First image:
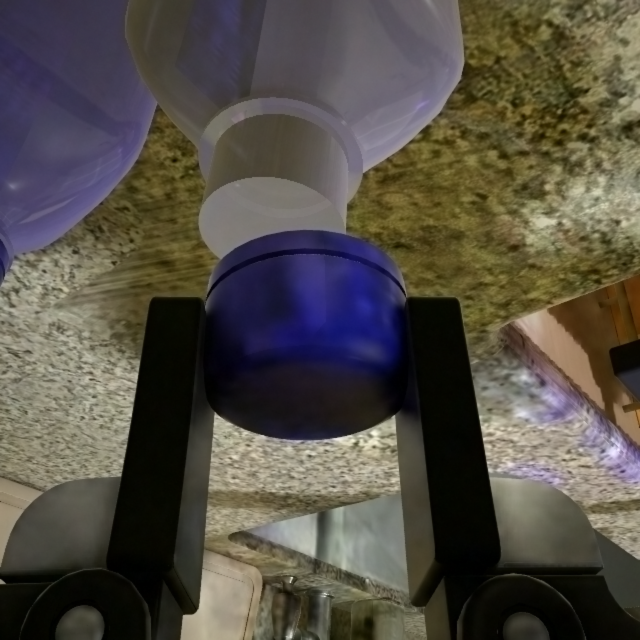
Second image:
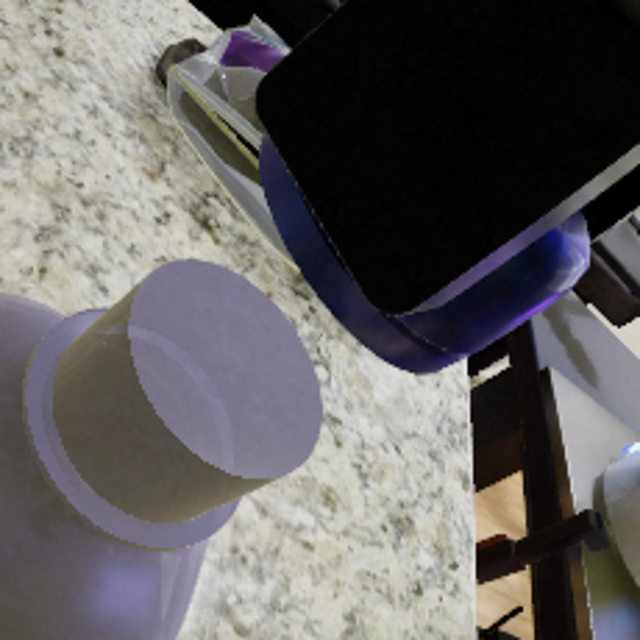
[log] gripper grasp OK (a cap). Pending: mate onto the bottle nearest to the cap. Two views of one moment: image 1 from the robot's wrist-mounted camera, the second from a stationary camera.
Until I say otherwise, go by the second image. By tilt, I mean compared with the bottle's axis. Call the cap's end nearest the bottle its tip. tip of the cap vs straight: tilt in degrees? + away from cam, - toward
-4°
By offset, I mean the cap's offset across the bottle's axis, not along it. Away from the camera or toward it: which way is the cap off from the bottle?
away
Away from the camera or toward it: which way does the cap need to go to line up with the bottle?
toward
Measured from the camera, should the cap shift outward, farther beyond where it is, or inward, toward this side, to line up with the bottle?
Inward
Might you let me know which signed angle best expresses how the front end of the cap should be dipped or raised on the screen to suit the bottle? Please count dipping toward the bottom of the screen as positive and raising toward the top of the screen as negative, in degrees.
+2°
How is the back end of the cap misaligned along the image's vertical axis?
Tilted down
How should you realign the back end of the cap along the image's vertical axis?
Tilt it up
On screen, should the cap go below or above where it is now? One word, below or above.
below
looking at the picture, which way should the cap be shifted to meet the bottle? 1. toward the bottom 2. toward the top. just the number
1
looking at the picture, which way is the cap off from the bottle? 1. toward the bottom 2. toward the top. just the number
2
